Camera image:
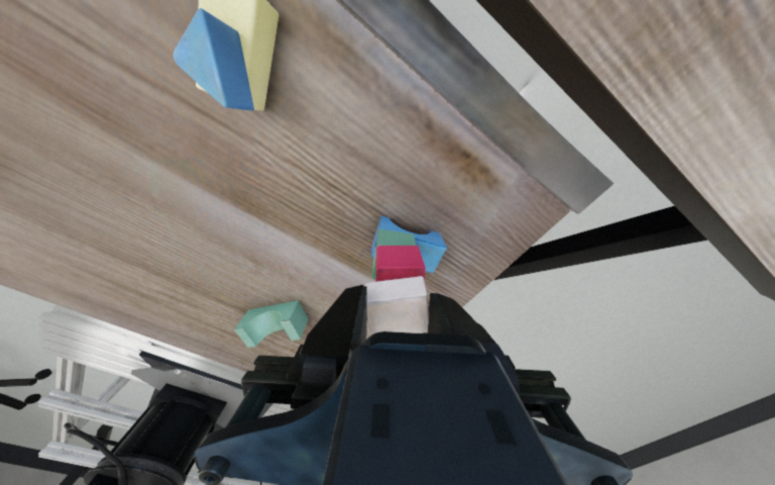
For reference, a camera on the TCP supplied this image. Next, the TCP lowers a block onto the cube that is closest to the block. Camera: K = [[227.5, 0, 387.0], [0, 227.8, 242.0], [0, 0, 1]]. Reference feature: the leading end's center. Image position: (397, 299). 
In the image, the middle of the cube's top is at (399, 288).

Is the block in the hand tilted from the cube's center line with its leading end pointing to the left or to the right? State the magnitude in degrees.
right, 0.9°

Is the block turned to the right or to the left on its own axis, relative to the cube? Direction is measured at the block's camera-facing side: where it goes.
left

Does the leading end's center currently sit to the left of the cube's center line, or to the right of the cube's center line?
left

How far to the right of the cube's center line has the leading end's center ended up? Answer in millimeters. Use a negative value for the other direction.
-1.8

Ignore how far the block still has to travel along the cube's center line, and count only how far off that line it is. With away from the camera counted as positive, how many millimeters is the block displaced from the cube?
-4.6 mm

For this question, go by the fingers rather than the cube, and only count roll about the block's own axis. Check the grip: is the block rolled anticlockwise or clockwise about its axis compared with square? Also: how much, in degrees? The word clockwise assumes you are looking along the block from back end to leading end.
anticlockwise, 11.5°
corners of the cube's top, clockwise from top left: (375, 267), (426, 268), (421, 307), (375, 306)
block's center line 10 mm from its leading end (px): (398, 313)
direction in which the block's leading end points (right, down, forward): [0.00, -0.49, 0.87]
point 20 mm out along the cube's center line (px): (401, 312)
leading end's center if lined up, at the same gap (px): (401, 305)
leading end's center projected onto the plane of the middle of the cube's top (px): (396, 282)
